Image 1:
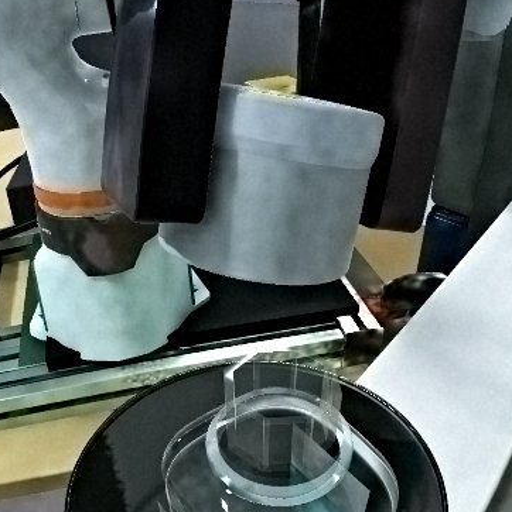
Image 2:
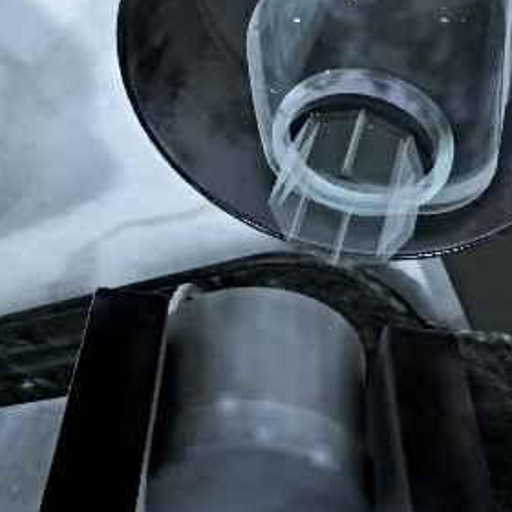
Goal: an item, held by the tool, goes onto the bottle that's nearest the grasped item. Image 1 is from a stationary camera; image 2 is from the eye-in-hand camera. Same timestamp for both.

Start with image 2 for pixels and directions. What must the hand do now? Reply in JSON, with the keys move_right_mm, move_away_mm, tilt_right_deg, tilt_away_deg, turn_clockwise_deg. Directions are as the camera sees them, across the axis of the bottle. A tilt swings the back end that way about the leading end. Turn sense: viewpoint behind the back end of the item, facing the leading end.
{"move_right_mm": 4.3, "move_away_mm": 0.0, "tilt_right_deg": -13, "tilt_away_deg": 8, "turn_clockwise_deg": 0}
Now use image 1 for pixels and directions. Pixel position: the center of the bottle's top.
[281, 381]
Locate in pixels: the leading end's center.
[254, 248]
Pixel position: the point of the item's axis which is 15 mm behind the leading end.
[277, 126]
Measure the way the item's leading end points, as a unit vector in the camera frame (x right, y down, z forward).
[-0.18, 0.84, 0.51]
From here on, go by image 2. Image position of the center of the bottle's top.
[339, 219]
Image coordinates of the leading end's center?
[256, 359]
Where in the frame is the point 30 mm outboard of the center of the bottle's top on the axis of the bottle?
[278, 426]
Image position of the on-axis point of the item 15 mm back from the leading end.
[252, 482]
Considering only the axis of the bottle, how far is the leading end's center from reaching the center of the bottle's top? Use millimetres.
23.1 mm
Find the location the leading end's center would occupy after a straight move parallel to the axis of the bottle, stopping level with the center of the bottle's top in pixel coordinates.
[306, 209]
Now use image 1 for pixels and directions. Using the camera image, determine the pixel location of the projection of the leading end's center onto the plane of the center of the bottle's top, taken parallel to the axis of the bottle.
[254, 388]
